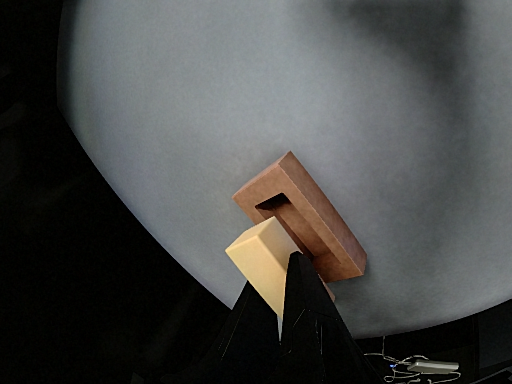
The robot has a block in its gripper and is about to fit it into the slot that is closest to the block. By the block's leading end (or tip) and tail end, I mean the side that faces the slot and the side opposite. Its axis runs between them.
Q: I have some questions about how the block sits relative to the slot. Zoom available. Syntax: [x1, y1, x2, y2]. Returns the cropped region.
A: [200, 160, 400, 360]
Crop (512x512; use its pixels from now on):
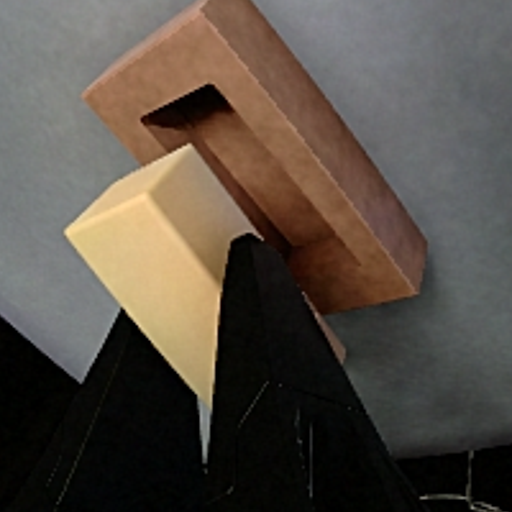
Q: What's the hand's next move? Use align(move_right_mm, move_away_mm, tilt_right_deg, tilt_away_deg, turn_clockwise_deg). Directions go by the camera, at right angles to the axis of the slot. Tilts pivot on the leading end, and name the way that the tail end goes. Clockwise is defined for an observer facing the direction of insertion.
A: align(-3.9, 4.0, 1, 14, 1)
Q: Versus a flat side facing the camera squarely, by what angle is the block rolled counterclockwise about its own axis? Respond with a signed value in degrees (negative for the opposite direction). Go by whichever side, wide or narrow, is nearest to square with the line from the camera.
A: -32.2
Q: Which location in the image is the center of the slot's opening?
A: (253, 195)
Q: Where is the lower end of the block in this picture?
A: (234, 269)
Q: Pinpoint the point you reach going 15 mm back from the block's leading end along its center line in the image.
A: (210, 313)
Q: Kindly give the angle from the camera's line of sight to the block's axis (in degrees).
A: 40.9
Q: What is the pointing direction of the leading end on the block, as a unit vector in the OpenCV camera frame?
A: [0.43, -0.31, 0.85]
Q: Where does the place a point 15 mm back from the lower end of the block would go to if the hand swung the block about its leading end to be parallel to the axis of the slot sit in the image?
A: (206, 323)
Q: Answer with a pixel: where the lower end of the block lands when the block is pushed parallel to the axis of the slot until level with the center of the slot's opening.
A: (272, 191)
